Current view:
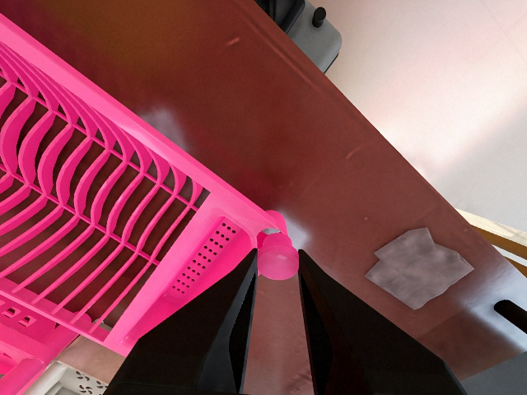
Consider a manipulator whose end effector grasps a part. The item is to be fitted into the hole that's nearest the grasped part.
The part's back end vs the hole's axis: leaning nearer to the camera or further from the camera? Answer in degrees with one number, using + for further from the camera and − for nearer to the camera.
8.8
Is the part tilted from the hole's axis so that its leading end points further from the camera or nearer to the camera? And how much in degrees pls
8.8 degrees nearer
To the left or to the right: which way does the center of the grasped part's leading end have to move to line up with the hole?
left
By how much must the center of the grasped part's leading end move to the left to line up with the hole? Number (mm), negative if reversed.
5.1
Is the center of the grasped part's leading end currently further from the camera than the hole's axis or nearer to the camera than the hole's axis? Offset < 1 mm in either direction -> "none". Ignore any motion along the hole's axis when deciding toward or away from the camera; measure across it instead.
none
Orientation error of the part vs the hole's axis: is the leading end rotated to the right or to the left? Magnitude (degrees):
1.4 degrees right
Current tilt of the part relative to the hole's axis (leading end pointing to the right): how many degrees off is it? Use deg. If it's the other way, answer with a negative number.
1.4
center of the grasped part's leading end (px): [277, 244]
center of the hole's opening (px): [270, 241]
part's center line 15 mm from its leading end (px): [277, 259]
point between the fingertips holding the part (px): [277, 256]
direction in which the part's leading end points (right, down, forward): [0.07, -0.44, 0.89]
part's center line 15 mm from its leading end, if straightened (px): [278, 257]
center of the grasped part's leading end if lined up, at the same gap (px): [270, 244]
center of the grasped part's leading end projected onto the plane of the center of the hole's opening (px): [277, 242]
